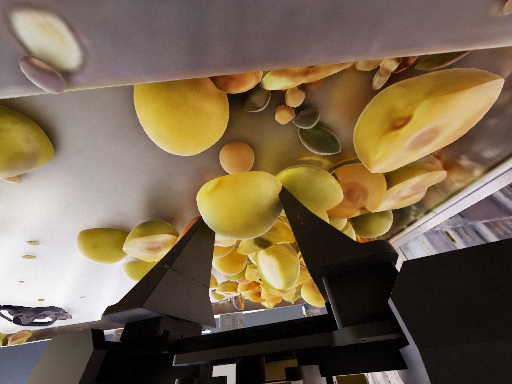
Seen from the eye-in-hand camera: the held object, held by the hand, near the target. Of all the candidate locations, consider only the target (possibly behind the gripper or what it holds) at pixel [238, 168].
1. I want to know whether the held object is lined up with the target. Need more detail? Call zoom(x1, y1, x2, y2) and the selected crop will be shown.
zoom(180, 130, 300, 250)
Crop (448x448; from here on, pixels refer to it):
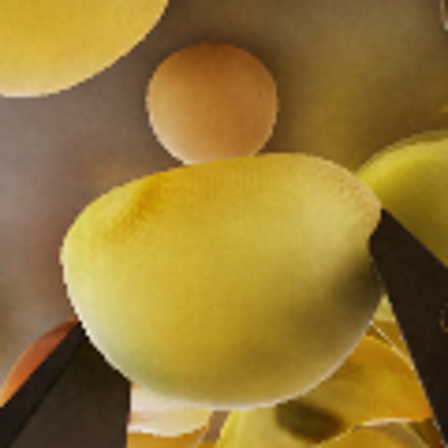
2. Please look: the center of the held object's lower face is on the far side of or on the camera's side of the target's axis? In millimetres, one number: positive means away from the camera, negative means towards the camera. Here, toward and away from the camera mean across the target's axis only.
+3.4
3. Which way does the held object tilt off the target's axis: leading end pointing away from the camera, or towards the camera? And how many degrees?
0°
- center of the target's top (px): (217, 145)
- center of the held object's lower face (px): (227, 252)
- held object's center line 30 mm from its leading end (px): (242, 390)
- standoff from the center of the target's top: 27.2 mm
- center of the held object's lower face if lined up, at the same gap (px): (226, 242)
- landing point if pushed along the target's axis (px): (218, 155)
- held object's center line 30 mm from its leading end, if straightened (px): (240, 390)
